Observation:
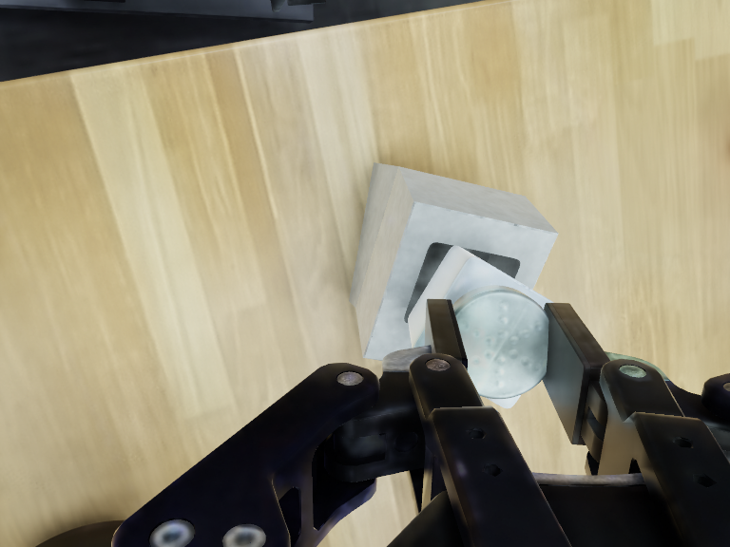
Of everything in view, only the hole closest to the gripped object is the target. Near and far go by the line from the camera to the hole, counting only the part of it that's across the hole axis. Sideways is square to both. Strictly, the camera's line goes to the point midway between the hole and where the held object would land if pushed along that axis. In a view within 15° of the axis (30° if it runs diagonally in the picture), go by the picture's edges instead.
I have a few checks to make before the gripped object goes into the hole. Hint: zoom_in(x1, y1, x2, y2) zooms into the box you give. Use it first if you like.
zoom_in(290, 157, 680, 547)
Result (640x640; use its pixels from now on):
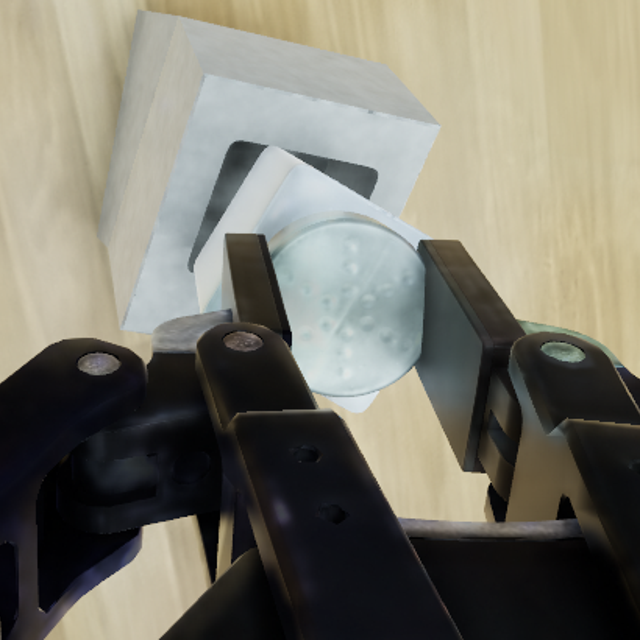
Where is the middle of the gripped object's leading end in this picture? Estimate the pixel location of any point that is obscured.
[293, 244]
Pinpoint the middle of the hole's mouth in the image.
[281, 221]
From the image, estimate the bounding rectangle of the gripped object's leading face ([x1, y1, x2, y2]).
[189, 140, 400, 345]
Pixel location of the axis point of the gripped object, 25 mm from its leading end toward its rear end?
[309, 264]
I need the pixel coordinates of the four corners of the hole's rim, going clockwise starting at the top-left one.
[231, 137], [382, 169], [326, 297], [184, 272]
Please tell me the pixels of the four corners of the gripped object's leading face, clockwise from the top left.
[267, 140], [400, 219], [319, 345], [189, 269]
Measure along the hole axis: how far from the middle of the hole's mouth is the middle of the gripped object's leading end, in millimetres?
10.4 mm
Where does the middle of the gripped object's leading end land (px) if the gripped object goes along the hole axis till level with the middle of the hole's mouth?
[283, 221]
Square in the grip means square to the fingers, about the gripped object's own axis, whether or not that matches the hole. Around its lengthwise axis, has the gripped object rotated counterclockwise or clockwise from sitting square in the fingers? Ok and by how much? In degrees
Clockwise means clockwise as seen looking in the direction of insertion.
clockwise, 29°
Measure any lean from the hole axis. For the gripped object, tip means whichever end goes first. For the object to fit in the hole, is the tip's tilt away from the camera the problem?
Yes
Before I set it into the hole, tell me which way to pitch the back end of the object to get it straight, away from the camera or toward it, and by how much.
Away from the camera by 24°
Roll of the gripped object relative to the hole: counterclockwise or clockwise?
clockwise
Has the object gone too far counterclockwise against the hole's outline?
No
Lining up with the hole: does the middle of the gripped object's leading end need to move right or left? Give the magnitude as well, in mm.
left, 0.4 mm
